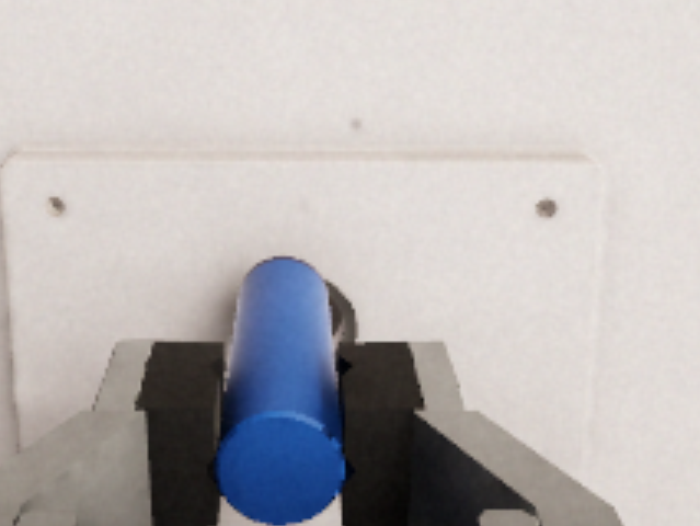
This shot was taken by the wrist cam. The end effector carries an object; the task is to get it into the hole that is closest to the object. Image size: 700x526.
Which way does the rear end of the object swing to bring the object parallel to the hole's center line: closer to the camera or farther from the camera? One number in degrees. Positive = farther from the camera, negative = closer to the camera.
-1
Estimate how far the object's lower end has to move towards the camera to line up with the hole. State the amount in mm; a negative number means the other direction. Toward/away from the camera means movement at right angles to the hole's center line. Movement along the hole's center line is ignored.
-9.6
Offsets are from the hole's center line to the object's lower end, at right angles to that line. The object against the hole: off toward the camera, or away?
toward the camera
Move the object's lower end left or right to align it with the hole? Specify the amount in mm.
Right, 3.0 mm
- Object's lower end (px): (283, 296)
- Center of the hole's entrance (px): (298, 328)
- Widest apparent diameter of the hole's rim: 91 px
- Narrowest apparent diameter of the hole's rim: 84 px
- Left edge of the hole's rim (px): (253, 326)
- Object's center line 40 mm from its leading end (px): (280, 427)
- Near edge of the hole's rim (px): (300, 285)
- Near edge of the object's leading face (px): (284, 254)
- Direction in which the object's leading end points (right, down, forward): [0.00, -0.22, 0.98]
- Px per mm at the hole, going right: 5.3
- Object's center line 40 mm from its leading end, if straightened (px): (276, 421)
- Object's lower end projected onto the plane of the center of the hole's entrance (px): (284, 279)
